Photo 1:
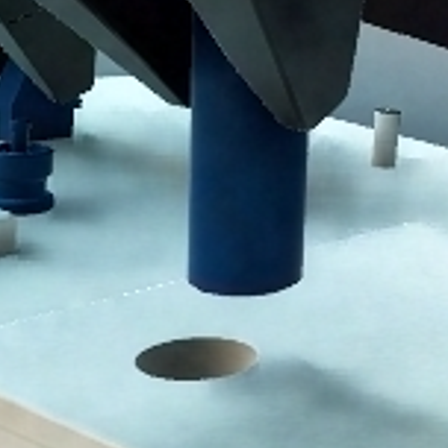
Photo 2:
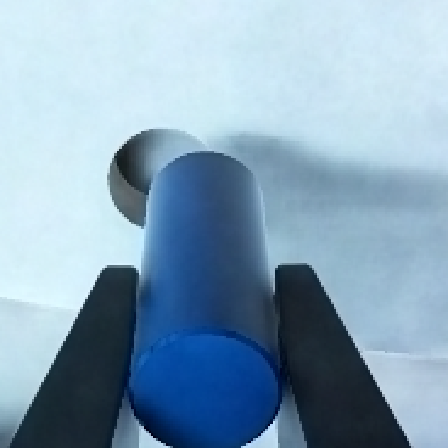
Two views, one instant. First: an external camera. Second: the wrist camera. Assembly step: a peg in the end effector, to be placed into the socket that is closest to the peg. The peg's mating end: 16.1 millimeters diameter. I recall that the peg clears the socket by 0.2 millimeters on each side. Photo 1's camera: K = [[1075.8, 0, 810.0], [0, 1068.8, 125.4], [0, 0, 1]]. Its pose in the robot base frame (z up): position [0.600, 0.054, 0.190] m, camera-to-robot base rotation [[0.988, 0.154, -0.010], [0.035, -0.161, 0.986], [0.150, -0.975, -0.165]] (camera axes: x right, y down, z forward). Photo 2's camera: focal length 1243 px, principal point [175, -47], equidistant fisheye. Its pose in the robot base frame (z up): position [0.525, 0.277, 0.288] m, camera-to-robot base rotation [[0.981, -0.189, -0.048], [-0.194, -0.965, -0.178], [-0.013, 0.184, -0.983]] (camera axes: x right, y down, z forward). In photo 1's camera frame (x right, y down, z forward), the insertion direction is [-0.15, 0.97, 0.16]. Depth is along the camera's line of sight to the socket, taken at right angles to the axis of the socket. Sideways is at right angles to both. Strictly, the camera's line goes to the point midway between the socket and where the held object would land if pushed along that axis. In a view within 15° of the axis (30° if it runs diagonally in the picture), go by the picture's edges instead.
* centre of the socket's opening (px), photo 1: [198, 357]
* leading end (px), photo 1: [246, 278]
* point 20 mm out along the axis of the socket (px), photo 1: [205, 236]
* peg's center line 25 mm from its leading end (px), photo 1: [251, 124]
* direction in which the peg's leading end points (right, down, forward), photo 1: [-0.14, 0.97, 0.20]
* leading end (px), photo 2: [205, 203]
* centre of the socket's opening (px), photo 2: [164, 181]
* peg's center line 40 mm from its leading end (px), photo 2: [207, 349]
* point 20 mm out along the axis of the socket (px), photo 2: [161, 233]
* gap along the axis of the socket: 13.8 mm
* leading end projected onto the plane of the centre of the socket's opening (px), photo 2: [204, 168]
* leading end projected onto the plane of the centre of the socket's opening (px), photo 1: [240, 361]
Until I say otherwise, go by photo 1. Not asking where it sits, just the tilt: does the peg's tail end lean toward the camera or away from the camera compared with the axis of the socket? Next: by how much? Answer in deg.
toward, 1.4°
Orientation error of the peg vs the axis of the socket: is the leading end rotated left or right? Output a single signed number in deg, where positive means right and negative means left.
1.5
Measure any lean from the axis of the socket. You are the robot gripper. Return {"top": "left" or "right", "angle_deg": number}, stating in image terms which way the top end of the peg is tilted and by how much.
{"top": "left", "angle_deg": 1.5}
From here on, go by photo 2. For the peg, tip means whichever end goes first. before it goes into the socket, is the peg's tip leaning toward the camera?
yes
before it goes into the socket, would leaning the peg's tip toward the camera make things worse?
yes
